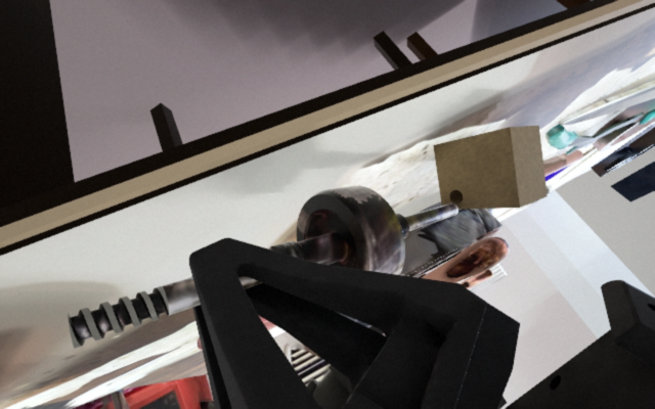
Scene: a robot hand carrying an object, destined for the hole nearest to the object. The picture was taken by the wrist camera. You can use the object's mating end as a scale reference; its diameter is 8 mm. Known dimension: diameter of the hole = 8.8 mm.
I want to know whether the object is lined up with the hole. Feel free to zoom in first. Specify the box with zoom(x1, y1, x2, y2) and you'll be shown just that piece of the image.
zoom(370, 140, 480, 250)
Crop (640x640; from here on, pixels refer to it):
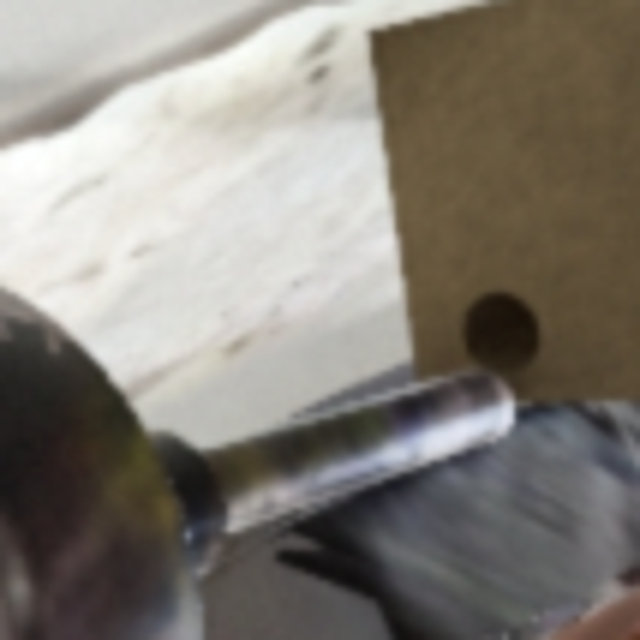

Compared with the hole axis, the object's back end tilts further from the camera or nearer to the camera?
nearer

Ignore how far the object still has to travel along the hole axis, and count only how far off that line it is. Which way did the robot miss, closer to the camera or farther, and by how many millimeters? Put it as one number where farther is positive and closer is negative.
+4.3 mm

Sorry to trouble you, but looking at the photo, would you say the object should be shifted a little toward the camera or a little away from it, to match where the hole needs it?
toward

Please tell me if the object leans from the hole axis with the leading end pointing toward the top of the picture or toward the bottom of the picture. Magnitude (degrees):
0 deg
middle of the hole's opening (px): (500, 333)
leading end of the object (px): (482, 404)
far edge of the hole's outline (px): (465, 344)
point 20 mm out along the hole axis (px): (387, 364)
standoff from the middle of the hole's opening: 0.8 mm
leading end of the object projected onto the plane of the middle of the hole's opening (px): (486, 402)
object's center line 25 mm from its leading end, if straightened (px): (338, 449)
